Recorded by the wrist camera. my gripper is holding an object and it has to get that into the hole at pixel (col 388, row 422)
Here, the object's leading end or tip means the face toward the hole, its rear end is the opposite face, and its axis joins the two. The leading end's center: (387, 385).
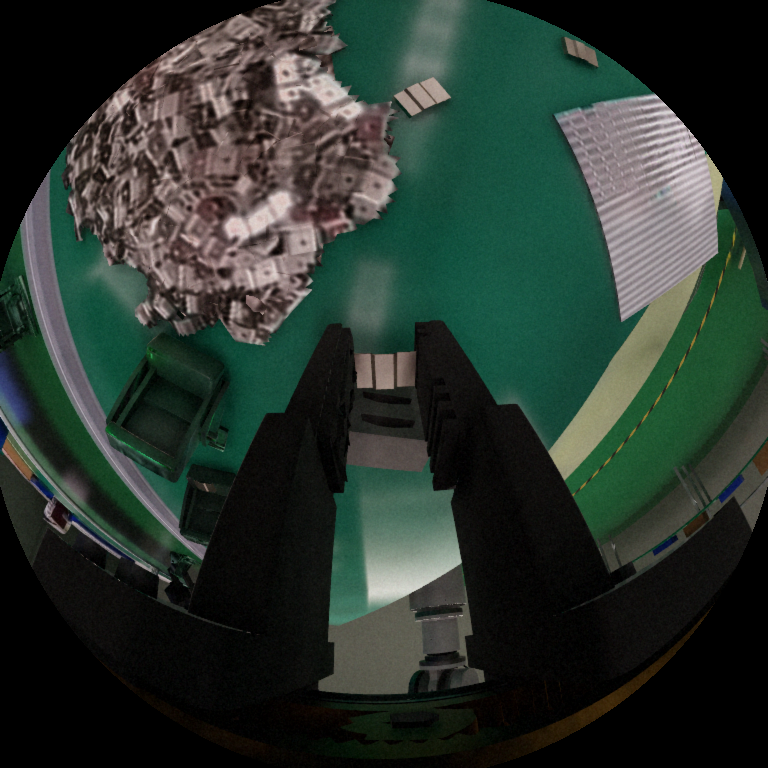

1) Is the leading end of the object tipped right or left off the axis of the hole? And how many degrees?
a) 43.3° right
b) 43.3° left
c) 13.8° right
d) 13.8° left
c
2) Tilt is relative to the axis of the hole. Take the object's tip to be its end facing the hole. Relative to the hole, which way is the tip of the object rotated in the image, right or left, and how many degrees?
Right, 13.8 degrees
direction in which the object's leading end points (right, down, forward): [0.03, 0.83, 0.55]
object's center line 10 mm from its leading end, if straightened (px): (396, 354)
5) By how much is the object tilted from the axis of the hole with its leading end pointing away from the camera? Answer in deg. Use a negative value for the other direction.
-0.9
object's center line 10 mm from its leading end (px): (386, 352)
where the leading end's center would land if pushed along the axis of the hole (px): (374, 434)
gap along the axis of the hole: 19 mm
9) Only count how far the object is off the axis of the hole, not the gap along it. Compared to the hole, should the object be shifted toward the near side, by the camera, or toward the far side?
Toward the far side, 7 mm.
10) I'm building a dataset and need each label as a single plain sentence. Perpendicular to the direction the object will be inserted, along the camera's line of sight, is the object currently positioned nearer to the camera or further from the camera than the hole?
It is positioned nearer to the camera.
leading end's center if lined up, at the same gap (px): (403, 375)
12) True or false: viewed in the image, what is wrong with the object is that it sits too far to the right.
False
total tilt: 13.8°
